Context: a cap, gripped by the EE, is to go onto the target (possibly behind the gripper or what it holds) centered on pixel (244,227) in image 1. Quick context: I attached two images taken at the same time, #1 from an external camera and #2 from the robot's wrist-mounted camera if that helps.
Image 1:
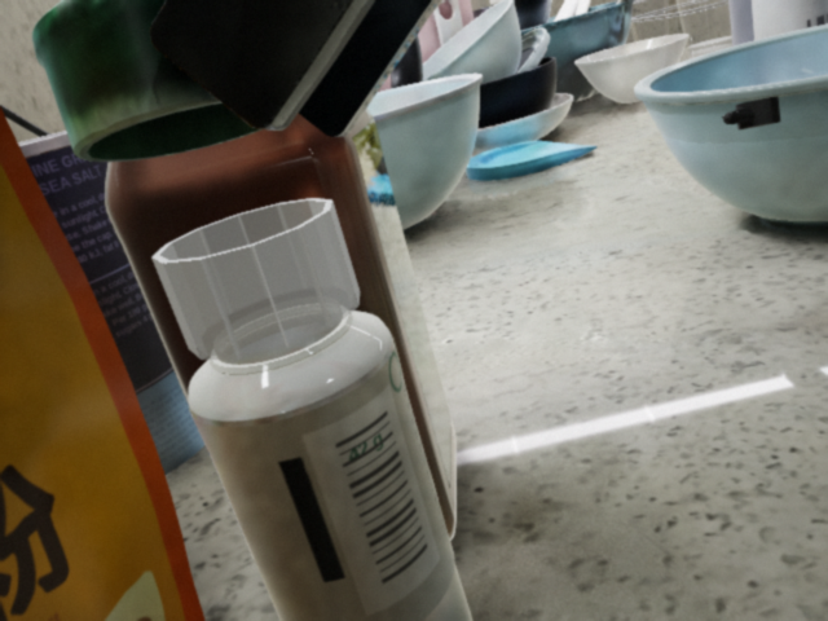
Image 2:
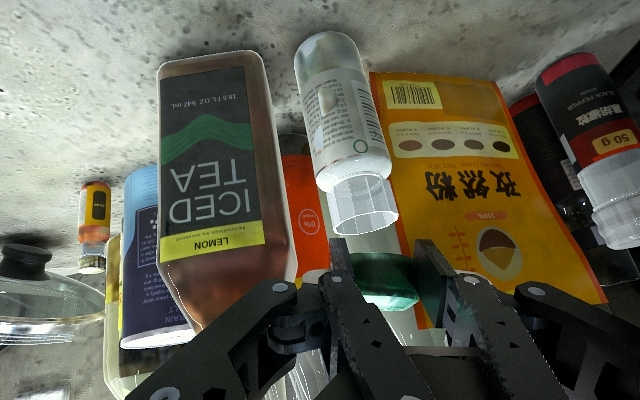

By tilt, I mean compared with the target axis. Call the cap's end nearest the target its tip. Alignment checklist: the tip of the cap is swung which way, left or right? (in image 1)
left
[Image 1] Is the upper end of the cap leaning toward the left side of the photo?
No
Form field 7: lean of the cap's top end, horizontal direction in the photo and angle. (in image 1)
Right, 2°
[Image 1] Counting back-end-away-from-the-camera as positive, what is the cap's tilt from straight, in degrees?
13 degrees
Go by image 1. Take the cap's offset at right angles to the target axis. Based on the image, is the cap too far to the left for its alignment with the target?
Yes
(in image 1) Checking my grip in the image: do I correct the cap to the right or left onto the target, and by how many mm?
Right, 3 mm
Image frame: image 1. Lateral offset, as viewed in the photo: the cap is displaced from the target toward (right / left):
Left
